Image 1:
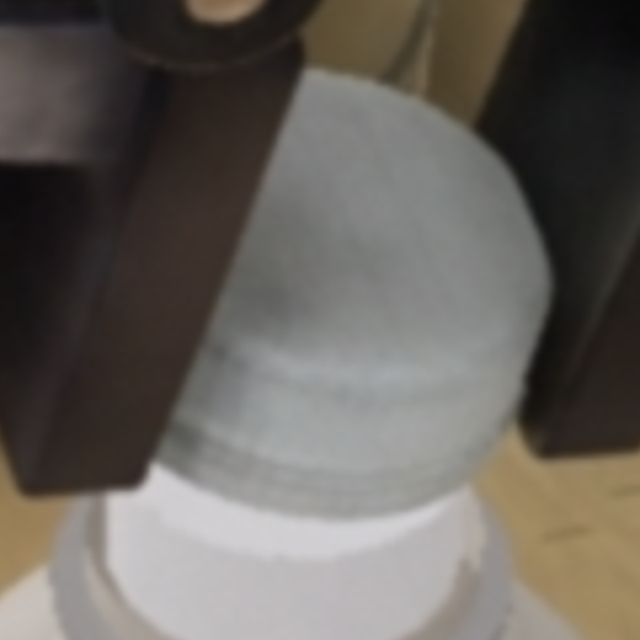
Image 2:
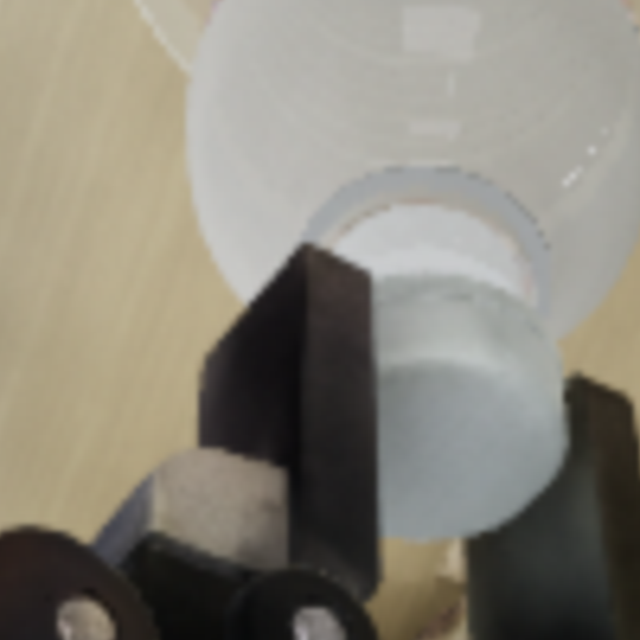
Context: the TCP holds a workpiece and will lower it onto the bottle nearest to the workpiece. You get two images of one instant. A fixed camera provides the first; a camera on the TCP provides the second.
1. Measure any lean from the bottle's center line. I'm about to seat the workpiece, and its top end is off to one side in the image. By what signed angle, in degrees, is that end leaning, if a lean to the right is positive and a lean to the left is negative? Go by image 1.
11°

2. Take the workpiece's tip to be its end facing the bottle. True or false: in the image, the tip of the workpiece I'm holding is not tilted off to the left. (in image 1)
False

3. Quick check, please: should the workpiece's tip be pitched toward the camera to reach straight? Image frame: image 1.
Yes

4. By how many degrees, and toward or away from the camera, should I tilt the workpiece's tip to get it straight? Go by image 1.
5 degrees, toward the camera.

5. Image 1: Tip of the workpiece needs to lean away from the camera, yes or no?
No
